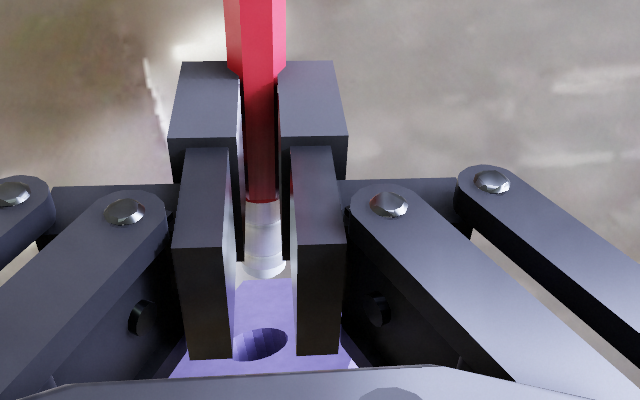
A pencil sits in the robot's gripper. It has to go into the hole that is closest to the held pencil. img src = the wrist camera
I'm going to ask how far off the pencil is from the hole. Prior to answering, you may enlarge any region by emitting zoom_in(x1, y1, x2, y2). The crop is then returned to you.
zoom_in(60, 10, 450, 400)
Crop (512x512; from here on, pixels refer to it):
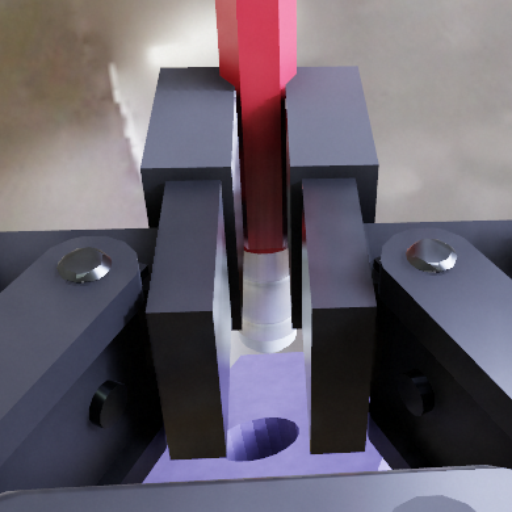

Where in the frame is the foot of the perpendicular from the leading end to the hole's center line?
(236, 343)

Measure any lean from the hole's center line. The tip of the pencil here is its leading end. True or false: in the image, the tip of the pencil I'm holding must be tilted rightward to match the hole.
True

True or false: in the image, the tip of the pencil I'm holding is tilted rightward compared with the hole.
False

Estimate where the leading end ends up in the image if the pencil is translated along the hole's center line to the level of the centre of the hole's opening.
(286, 432)

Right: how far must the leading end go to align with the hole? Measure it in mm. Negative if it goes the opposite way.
-4

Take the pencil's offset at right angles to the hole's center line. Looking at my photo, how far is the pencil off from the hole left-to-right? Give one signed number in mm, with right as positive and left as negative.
+4 mm

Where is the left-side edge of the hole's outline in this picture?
(214, 448)

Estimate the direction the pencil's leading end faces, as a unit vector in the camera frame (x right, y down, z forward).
[-0.03, 0.79, 0.61]

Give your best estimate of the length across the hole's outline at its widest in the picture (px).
86

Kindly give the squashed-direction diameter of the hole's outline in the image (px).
39

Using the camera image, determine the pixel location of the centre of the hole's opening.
(257, 438)

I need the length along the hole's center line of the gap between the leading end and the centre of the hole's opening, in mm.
12

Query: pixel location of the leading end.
(267, 337)

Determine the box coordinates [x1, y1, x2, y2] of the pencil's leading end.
[238, 317, 296, 358]

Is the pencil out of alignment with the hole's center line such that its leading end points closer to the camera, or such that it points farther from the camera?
Farther

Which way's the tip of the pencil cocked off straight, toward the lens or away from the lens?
Away

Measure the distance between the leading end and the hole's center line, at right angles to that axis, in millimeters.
4
